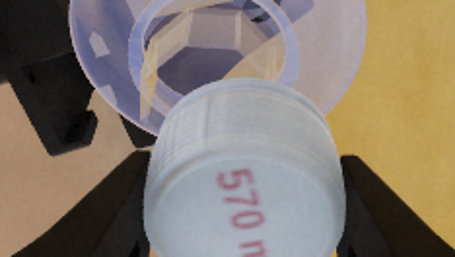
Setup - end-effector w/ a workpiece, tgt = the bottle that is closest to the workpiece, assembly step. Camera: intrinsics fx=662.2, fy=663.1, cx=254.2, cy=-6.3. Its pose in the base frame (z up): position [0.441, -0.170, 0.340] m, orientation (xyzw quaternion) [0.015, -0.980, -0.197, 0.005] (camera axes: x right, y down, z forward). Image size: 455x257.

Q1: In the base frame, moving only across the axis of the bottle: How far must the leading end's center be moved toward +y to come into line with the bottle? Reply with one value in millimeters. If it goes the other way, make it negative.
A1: -4.9
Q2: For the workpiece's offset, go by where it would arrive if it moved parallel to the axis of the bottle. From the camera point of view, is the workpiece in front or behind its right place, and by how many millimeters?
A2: Behind, 4.6 mm
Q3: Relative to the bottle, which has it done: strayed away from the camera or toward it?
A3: away
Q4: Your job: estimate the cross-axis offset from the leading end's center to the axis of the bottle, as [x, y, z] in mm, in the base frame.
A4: [7.3, -4.9, 0.0]
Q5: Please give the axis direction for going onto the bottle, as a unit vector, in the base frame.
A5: [0.00, 0.00, -1.00]
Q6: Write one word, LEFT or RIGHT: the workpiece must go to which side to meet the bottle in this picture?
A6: LEFT
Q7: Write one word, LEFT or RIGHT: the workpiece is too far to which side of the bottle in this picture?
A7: RIGHT
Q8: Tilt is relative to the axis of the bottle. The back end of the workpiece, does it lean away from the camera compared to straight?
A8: Yes
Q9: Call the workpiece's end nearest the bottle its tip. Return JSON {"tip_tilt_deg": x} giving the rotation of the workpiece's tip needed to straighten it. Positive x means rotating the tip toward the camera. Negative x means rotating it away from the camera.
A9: {"tip_tilt_deg": -4}
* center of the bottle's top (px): [208, 102]
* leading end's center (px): [245, 149]
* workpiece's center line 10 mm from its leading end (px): [244, 187]
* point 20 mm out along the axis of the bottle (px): [200, 167]
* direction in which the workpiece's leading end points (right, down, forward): [-0.01, -0.45, 0.90]
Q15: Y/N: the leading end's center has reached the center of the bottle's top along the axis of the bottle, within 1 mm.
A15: no
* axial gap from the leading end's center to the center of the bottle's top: 7.9 mm
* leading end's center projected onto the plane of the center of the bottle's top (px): [245, 124]
